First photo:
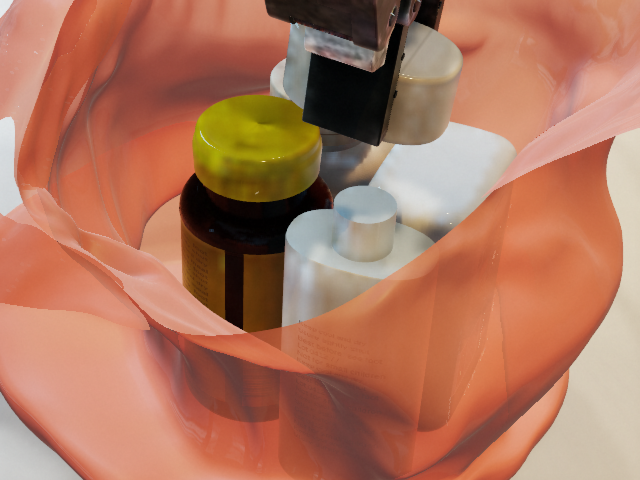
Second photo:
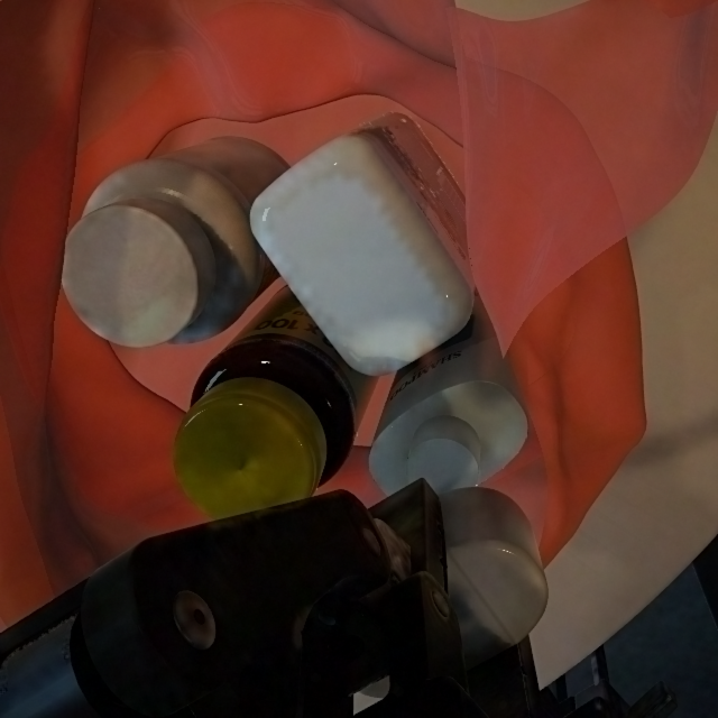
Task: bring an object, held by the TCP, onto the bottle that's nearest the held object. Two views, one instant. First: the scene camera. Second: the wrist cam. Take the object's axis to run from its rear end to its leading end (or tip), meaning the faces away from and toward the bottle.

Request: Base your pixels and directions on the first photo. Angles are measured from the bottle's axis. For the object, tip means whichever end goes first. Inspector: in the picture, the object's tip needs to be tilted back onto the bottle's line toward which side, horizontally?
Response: Right
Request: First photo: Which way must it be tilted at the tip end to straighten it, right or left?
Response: right
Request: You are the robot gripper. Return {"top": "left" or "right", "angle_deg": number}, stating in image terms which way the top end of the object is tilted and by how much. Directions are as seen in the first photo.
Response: {"top": "right", "angle_deg": 5}
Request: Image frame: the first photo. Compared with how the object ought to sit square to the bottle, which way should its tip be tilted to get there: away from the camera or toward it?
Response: Toward it
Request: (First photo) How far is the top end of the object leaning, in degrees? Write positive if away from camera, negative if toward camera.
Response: -5°
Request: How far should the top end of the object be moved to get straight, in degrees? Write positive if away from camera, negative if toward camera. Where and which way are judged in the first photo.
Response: +5°
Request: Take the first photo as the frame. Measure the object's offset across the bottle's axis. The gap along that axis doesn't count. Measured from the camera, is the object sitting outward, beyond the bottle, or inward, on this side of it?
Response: Inward
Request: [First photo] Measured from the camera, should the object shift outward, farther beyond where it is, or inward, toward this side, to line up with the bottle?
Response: Outward
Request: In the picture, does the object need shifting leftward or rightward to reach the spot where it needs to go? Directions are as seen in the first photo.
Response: It needs shifting rightward.
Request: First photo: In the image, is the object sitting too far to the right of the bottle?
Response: No
